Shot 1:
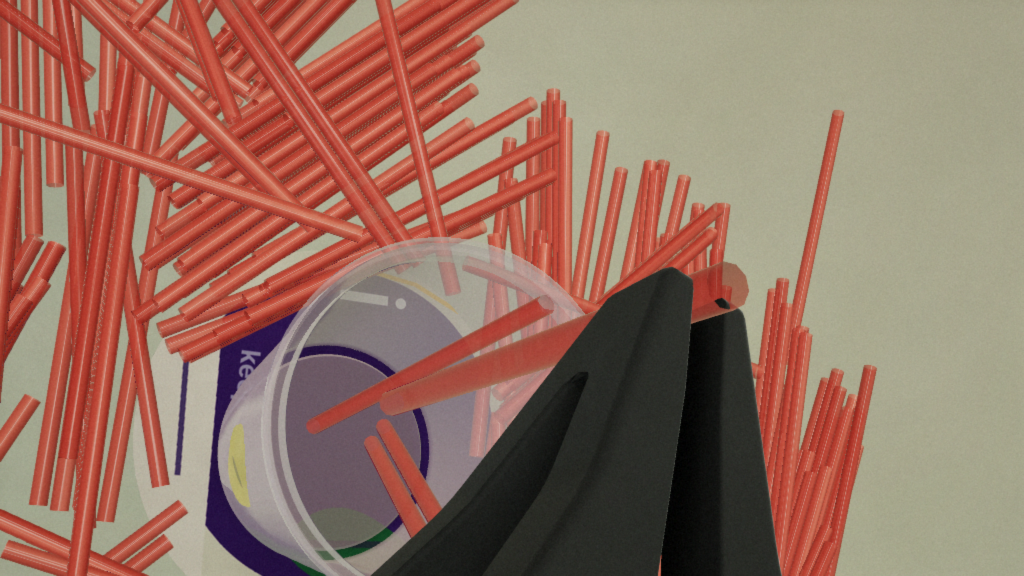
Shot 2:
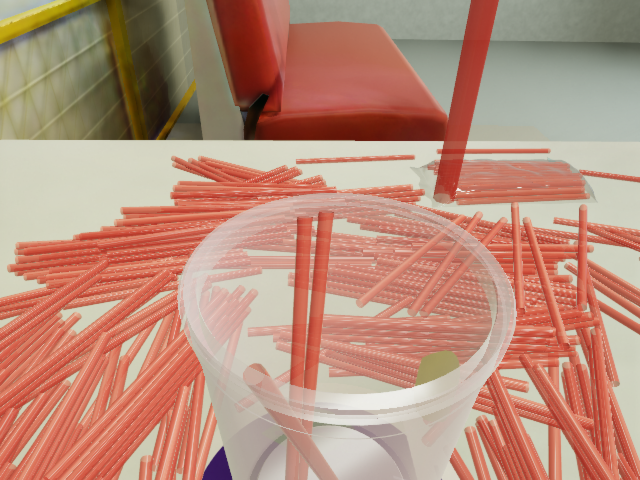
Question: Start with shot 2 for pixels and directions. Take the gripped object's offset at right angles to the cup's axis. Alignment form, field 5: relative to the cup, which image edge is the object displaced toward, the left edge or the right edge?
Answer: Right edge

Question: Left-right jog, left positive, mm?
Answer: 24 mm

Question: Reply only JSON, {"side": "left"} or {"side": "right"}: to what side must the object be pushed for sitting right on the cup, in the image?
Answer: {"side": "left"}

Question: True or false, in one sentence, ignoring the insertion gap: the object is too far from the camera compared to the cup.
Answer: True, it is too far from the camera.
